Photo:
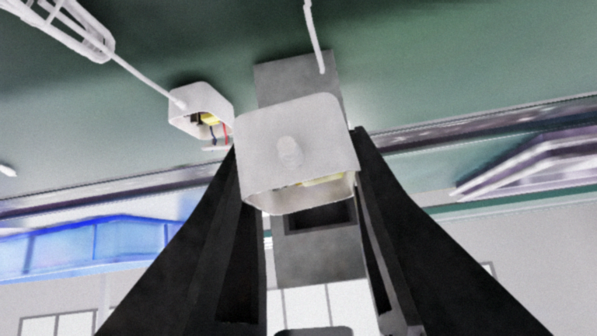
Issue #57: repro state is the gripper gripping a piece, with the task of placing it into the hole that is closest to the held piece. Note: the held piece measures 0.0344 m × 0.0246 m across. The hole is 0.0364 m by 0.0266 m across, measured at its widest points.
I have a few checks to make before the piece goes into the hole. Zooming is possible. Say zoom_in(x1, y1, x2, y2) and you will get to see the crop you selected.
zoom_in(220, 100, 390, 270)
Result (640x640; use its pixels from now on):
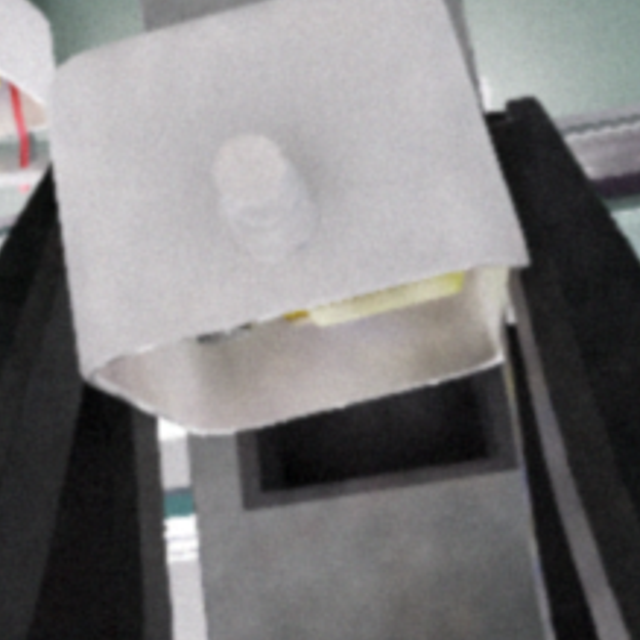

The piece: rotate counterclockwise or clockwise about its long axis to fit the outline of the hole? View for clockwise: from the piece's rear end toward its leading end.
Clockwise

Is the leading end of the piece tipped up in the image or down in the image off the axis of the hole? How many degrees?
Up, 1°

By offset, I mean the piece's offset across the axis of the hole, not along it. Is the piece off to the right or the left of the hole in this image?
The left

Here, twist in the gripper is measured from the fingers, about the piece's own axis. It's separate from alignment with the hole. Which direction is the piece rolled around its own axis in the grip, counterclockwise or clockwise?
Counterclockwise

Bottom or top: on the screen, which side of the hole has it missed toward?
top

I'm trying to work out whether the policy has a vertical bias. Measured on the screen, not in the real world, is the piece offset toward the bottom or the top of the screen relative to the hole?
Top

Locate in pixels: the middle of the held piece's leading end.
(329, 300)

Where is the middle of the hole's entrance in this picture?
(365, 388)

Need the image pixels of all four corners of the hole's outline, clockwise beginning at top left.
(240, 323), (466, 285), (499, 456), (261, 493)

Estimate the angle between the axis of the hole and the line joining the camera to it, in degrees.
10°

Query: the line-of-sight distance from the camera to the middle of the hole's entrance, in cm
17.1 cm

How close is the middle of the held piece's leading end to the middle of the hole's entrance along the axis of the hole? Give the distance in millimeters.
Hard to tell from nearly end-on: about 44 to 62 mm. A side view would settle it.

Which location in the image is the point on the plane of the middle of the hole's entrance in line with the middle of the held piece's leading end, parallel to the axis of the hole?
(360, 373)
